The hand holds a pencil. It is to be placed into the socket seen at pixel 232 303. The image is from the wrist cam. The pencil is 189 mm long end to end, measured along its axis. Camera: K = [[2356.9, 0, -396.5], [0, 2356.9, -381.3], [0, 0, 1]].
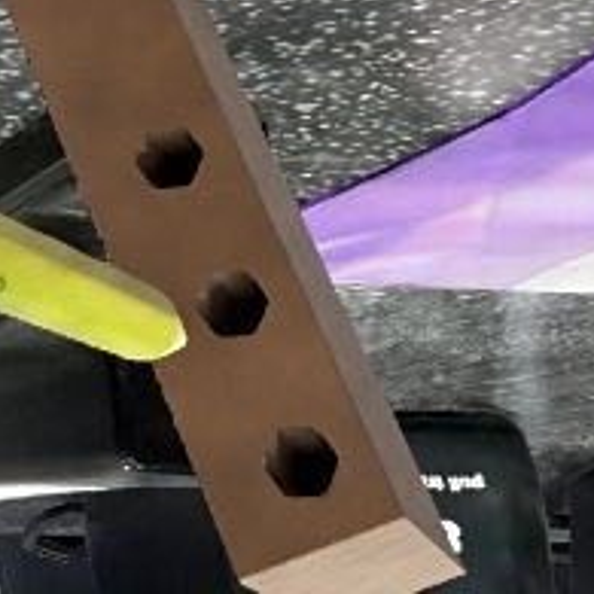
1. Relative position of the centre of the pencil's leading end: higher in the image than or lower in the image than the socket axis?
lower
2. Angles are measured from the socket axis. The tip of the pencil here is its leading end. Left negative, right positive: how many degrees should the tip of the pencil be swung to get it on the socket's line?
-2°
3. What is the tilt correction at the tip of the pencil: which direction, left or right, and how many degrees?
Left, 2°
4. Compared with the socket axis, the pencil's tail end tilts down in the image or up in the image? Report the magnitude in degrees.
down, 5 degrees
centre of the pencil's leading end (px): (186, 341)
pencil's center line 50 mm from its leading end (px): (42, 280)
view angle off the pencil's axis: 15 degrees
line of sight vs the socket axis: 16 degrees
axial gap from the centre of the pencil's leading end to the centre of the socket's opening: 23.8 mm
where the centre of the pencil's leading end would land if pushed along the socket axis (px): (232, 382)
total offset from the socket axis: 8.6 mm
